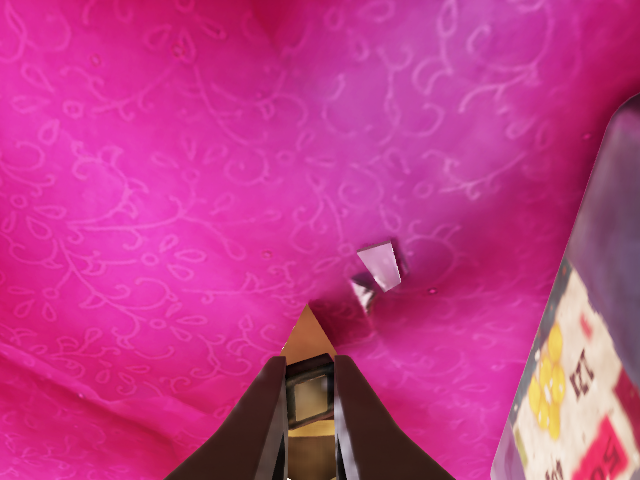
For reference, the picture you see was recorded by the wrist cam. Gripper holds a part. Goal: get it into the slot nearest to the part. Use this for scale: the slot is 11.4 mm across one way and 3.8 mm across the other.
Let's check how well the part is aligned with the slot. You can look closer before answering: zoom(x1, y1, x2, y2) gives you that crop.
zoom(250, 340, 350, 440)
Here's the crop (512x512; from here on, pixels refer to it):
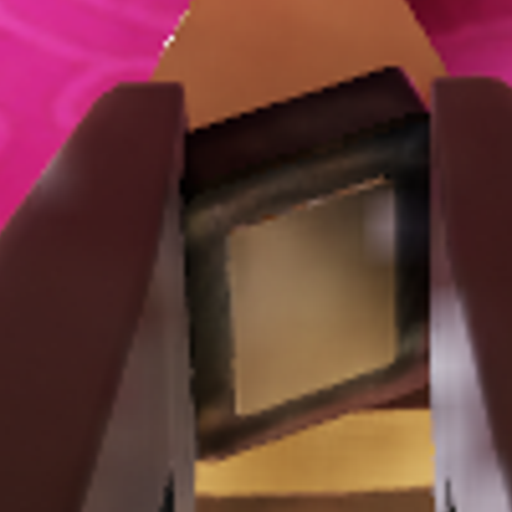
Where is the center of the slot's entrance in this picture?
[310, 452]
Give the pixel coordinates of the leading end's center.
[304, 403]
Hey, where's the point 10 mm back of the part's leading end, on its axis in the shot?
[298, 232]
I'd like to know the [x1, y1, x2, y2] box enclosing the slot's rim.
[171, 409, 449, 494]
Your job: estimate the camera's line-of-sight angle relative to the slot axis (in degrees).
37°
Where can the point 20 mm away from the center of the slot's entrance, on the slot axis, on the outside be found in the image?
[303, 108]
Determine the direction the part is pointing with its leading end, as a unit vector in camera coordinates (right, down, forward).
[0.01, 0.84, 0.55]
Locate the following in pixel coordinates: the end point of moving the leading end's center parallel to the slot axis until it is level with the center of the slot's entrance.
[304, 438]
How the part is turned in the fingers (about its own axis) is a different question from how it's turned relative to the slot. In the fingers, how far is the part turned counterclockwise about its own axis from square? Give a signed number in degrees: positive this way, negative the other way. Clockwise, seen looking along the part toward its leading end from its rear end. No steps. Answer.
23
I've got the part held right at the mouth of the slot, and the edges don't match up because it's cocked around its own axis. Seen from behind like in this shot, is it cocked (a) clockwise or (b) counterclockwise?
b
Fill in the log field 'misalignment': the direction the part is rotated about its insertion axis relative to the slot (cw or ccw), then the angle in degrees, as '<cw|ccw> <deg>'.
ccw 21
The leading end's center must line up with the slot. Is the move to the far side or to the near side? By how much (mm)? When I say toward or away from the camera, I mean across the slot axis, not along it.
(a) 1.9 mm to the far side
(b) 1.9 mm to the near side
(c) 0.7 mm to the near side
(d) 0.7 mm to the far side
c
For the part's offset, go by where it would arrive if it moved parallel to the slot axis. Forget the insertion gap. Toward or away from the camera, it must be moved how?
Toward the camera
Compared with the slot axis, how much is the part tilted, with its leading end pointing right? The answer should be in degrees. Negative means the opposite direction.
0
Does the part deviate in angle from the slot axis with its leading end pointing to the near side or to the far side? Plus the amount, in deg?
near side, 1°
